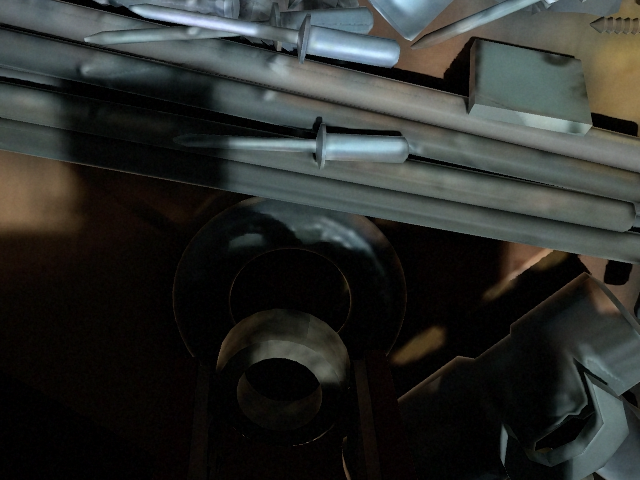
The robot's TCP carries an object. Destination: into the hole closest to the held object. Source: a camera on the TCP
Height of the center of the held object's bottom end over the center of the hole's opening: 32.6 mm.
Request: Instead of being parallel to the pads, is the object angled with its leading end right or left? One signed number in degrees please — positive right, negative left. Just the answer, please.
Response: 6

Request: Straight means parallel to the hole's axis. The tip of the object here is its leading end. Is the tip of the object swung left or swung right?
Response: It's swung right.

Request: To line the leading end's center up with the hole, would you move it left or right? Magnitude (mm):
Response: right, 1.1 mm

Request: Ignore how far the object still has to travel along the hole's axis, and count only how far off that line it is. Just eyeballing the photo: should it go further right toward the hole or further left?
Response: It should go further right.

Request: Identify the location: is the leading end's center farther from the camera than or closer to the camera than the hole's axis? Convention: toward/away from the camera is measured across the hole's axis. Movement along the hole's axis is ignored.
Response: closer

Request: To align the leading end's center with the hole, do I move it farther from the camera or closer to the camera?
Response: farther

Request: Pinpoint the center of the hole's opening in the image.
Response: (290, 312)

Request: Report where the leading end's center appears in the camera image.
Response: (284, 367)

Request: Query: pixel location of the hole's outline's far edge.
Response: (289, 377)

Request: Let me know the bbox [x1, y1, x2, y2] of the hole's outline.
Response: [213, 242, 366, 377]

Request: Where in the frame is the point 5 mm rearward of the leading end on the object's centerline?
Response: (281, 383)

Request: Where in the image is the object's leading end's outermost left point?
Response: (217, 364)

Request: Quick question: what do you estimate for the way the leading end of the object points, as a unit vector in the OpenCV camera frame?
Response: [0.05, -0.37, 0.93]

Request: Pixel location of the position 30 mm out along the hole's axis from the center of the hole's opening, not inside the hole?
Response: (290, 392)

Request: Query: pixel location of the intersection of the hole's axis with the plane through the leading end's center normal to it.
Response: (290, 401)

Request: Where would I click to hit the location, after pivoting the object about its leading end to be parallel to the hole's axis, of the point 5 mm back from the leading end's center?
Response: (283, 384)

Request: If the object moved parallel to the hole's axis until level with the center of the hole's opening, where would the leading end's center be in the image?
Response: (285, 283)

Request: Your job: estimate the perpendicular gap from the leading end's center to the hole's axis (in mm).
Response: 7.1 mm
